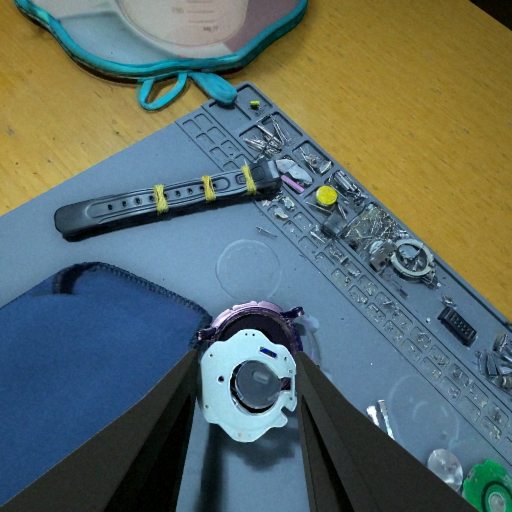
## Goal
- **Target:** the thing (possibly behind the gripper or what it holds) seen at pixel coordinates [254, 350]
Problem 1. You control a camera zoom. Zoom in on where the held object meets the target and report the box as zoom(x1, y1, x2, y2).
zoom(130, 250, 330, 450)
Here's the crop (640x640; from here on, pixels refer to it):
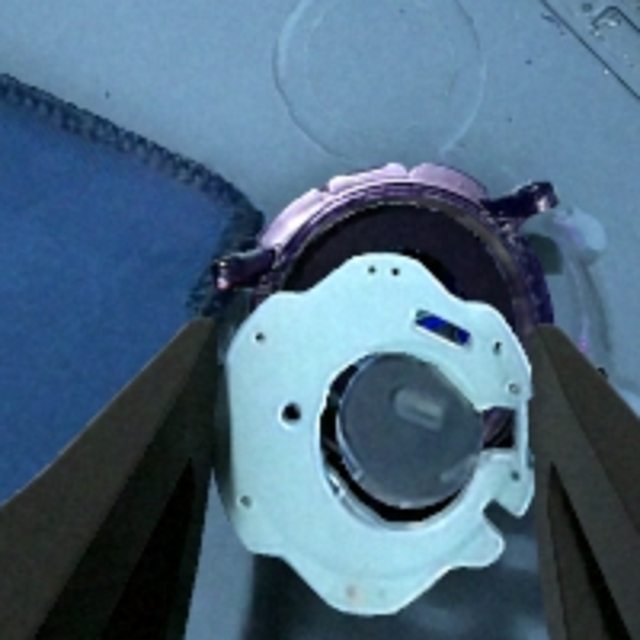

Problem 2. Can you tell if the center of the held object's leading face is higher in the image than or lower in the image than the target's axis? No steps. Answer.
Lower

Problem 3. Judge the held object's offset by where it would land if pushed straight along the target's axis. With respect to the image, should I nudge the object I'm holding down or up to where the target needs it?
up

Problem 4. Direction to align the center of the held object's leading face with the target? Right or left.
Right

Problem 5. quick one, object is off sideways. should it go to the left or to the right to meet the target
to the right
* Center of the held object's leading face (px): (375, 420)
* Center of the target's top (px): (398, 322)
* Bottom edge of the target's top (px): (398, 452)
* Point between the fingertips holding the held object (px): (374, 361)
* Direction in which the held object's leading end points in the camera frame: [0.01, 0.29, 0.96]
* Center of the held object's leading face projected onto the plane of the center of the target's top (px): (352, 398)
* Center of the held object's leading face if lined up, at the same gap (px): (434, 322)
